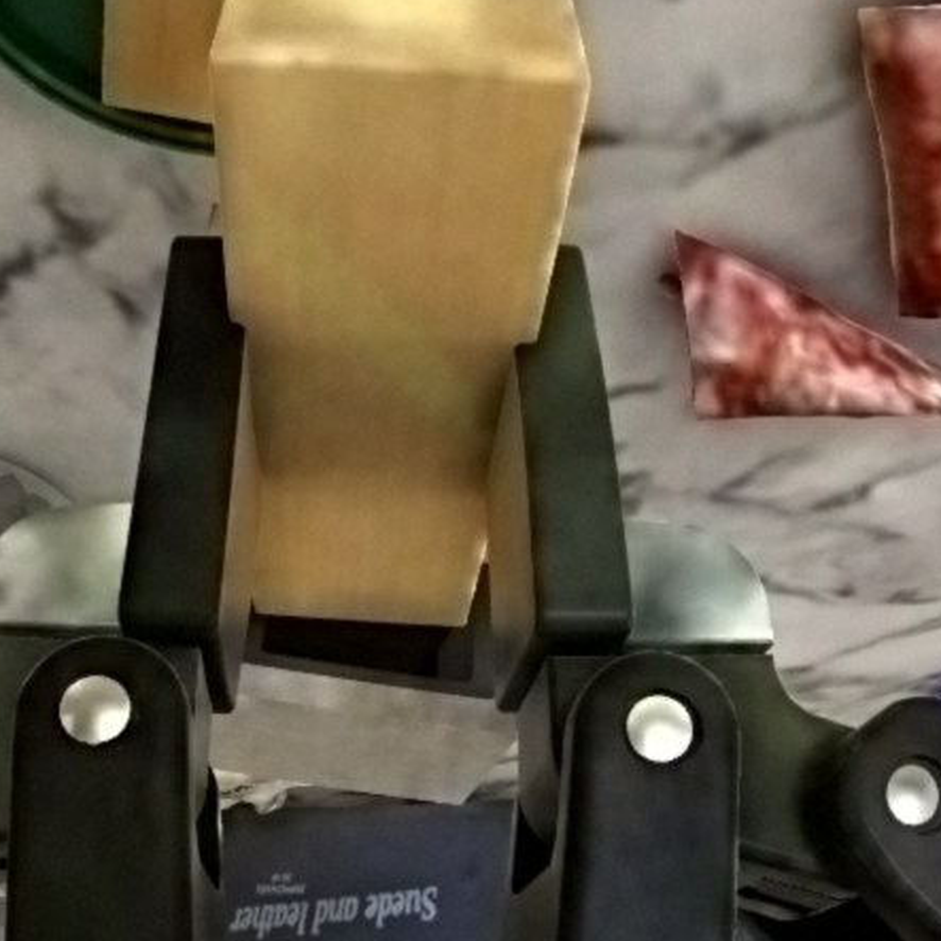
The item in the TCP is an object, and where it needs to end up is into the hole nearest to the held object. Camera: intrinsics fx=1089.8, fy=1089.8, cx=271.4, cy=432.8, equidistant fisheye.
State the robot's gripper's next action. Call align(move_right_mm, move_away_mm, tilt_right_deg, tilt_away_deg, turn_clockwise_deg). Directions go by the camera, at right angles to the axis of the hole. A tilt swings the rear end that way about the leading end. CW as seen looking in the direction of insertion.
align(2.9, -2.5, 7, 1, 2)
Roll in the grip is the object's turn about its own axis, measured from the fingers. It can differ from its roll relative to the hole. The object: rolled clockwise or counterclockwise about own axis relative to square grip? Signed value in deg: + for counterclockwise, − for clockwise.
-2
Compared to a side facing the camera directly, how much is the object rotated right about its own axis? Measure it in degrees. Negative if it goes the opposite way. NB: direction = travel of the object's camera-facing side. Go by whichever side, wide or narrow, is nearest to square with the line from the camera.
+1
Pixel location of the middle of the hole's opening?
(373, 612)
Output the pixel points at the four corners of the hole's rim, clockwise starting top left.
(278, 542), (477, 574), (472, 683), (260, 651)
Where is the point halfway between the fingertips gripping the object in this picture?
(376, 309)
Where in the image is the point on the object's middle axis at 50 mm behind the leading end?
(385, 271)
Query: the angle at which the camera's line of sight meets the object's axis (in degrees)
30°
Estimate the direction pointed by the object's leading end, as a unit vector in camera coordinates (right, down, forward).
[0.03, 0.61, 0.80]
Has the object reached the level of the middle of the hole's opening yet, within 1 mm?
No
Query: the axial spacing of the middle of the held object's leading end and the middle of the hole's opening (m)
0.0047 m
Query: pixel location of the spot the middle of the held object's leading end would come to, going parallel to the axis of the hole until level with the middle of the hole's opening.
(357, 587)
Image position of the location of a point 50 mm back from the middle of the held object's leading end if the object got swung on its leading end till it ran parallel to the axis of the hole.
(455, 281)
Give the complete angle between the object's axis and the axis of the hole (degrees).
7°
